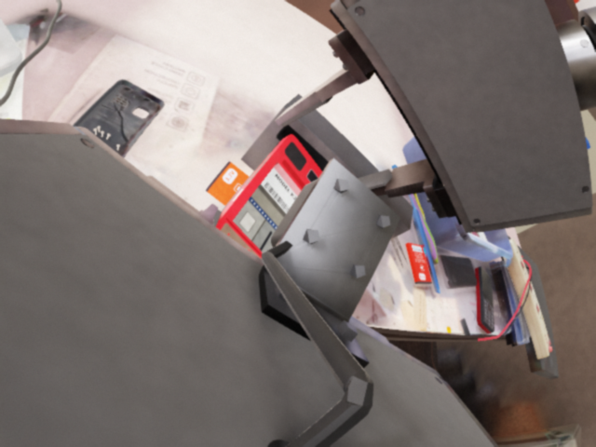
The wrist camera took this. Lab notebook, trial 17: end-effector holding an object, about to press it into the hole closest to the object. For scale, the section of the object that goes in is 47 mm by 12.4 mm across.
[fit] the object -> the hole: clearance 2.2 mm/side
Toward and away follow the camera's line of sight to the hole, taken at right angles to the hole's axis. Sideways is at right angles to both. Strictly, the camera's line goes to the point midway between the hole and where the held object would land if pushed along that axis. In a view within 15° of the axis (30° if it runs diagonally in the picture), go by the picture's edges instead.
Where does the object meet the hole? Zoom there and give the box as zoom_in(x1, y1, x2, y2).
zoom_in(200, 90, 370, 260)
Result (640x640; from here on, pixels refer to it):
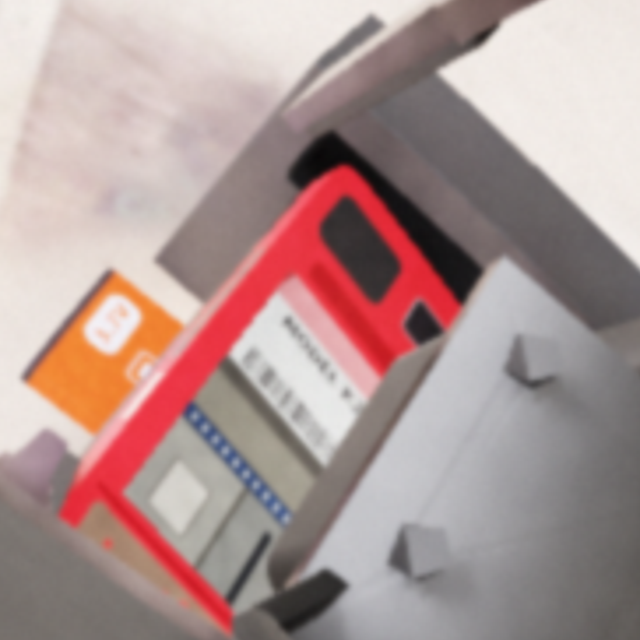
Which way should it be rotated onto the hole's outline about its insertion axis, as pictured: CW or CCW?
CCW
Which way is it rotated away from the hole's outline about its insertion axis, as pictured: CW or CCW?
CW
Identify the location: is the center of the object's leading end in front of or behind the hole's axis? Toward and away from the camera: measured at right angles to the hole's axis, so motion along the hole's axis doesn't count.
Behind
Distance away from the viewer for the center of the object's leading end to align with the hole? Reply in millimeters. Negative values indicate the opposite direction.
-4.2
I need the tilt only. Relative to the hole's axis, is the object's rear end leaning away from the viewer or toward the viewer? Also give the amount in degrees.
Away, 1°
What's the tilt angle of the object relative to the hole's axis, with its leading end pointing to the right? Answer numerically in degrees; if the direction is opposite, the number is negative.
-1
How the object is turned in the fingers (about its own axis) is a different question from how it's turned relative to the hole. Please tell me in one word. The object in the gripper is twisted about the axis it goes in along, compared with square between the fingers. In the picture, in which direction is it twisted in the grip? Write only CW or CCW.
CW
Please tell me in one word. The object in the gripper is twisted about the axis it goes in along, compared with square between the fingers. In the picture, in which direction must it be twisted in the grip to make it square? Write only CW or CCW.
CCW
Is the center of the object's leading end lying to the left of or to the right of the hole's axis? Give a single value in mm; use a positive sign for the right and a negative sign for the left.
2.6
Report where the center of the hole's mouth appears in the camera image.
(396, 233)
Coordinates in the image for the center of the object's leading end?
(393, 258)
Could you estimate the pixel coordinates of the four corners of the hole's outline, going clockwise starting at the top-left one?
(326, 124), (512, 296), (461, 338), (282, 174)
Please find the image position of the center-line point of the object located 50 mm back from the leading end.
(296, 403)
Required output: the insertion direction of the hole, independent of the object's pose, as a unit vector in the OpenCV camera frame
[0.37, -0.64, 0.67]
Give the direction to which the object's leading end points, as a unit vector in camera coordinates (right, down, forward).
[0.36, -0.66, 0.66]
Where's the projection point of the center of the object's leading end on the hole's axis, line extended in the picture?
(393, 238)
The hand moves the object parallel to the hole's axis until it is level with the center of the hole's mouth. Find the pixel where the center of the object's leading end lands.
(396, 254)
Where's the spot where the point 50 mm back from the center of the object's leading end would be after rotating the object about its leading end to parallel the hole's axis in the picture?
(293, 398)
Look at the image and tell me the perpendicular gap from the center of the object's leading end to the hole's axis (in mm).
4.9 mm
